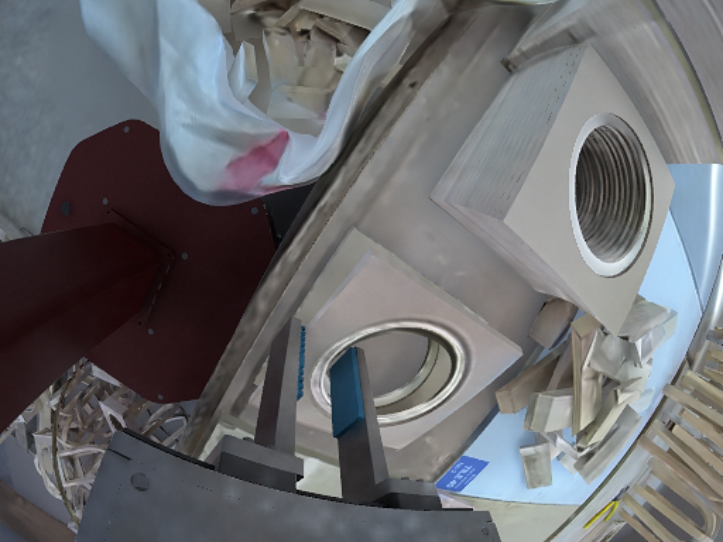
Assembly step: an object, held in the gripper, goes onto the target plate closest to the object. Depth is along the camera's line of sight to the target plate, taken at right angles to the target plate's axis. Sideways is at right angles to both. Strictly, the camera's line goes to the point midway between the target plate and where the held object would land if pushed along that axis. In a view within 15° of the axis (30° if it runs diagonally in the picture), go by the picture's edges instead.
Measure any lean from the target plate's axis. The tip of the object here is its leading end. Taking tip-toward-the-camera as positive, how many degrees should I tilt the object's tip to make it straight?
-14 degrees

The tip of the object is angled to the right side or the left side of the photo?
It is angled to the right side.
